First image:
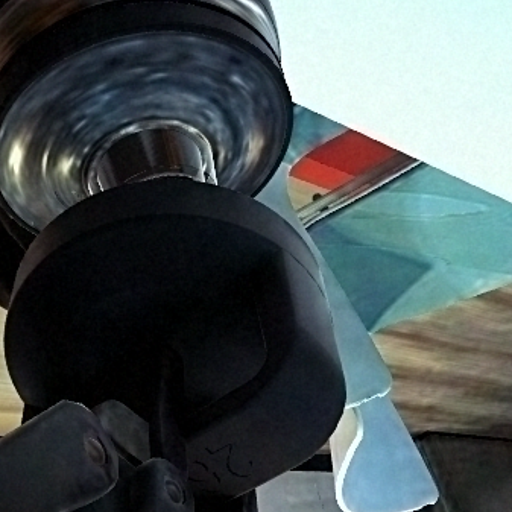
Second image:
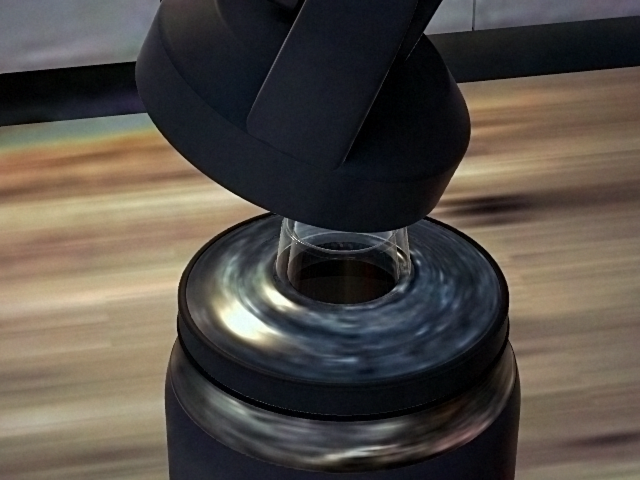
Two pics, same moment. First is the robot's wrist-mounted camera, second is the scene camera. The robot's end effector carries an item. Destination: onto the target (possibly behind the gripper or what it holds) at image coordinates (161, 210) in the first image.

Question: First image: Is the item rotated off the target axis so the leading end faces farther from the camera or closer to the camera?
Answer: farther
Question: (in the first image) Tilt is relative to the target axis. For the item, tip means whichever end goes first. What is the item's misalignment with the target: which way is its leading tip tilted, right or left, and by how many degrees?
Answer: Right, 9 degrees
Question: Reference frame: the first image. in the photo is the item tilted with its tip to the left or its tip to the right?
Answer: right
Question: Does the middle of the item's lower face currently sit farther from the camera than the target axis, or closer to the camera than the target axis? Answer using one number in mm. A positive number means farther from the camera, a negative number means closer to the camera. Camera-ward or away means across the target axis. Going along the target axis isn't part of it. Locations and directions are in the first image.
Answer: +17.5
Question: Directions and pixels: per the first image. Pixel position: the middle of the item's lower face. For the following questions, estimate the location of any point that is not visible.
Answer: (170, 317)
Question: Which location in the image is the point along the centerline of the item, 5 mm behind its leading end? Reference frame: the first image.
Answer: (171, 330)
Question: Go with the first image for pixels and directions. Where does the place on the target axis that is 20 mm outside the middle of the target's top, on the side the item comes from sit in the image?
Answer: (182, 278)
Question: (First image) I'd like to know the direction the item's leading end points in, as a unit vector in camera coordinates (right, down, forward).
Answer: [-0.05, -0.62, 0.78]
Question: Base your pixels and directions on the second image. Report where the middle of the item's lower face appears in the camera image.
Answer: (292, 120)
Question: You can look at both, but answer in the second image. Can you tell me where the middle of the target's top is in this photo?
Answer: (344, 221)
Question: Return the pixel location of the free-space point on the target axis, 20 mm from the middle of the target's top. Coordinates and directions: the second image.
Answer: (344, 144)
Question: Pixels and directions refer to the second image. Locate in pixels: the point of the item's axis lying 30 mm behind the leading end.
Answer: (345, 13)
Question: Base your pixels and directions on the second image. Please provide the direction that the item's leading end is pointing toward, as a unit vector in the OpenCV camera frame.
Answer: [-0.39, 0.73, 0.56]
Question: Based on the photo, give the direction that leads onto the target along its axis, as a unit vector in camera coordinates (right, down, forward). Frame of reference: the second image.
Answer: [0.00, 0.84, 0.54]
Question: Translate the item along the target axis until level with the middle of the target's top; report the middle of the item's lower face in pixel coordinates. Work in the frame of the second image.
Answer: (293, 189)
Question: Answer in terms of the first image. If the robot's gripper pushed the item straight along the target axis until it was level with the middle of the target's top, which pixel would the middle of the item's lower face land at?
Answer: (154, 258)
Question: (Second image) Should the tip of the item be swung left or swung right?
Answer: It should be swung right.
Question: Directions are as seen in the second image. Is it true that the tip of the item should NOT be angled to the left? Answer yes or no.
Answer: yes
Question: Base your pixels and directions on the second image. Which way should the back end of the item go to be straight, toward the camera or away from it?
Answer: Away from the camera, by 5°.
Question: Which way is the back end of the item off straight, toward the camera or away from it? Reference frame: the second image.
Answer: Toward the camera, by 5°.
